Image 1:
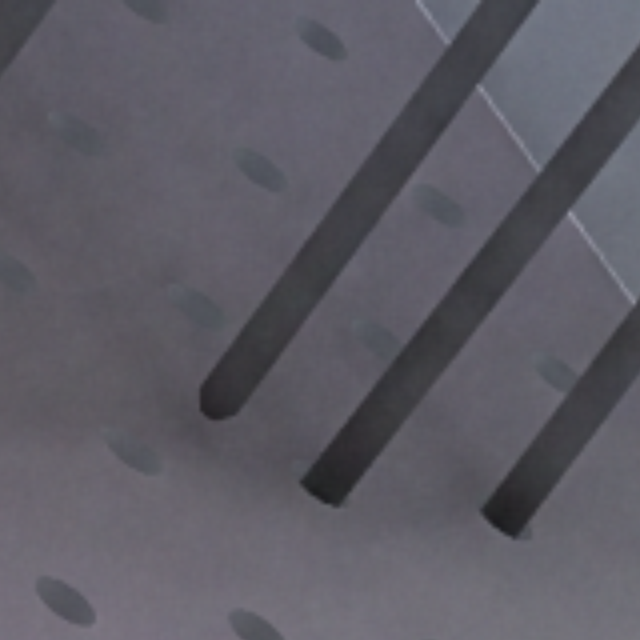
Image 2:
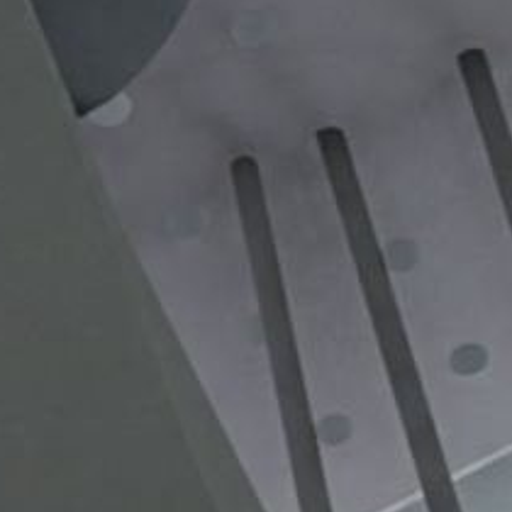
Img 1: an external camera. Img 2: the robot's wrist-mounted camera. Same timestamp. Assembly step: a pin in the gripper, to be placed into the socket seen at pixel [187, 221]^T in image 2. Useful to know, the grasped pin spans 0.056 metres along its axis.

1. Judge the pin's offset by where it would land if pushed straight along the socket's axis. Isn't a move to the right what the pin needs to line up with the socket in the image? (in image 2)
No

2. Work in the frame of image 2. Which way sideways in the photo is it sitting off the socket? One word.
right

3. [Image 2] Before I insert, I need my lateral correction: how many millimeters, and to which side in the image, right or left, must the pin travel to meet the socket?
4.0 mm, left

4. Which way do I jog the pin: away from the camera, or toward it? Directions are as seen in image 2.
away
